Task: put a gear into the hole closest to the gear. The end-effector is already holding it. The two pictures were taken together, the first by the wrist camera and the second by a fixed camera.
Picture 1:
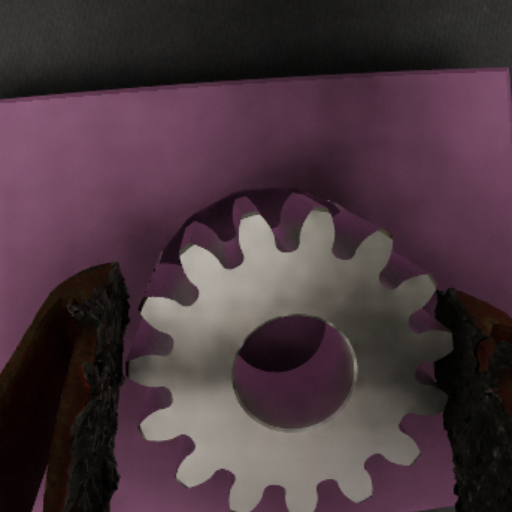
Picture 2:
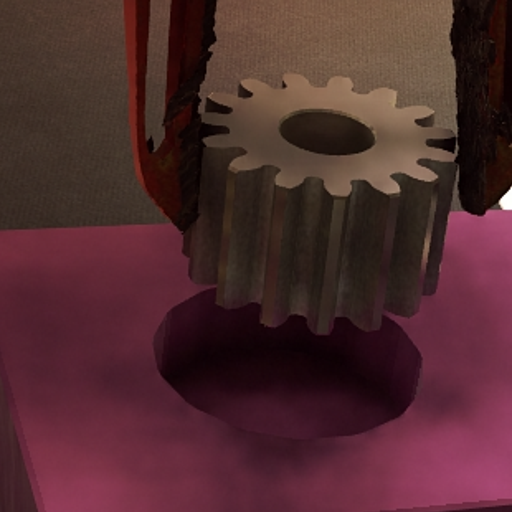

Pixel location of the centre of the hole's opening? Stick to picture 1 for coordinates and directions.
x=272, y=313
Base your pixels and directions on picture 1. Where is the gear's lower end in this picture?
x=277, y=325
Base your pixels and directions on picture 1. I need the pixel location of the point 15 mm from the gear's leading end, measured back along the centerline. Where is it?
x=287, y=352
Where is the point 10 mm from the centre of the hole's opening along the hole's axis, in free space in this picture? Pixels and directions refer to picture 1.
x=276, y=325
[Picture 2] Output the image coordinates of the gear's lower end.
x=310, y=265
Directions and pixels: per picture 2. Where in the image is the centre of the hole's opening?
x=289, y=355
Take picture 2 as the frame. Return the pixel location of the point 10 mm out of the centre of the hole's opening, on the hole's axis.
x=296, y=307
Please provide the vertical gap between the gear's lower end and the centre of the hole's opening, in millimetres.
19.7 mm
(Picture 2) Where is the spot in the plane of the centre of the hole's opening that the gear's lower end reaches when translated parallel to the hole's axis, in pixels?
x=296, y=363
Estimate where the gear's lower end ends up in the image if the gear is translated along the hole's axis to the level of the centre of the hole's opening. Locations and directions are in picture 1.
x=269, y=301
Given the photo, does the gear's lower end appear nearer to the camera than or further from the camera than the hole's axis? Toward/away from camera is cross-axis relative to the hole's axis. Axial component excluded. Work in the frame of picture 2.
nearer
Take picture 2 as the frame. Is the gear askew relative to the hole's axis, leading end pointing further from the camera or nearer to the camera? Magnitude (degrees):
nearer, 1°
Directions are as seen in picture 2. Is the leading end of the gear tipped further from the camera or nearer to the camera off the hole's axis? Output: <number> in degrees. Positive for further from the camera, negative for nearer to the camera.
-1
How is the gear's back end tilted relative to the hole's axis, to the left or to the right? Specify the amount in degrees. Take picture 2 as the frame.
left, 1°
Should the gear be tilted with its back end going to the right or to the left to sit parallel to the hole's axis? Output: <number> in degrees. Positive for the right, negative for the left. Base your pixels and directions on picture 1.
-1
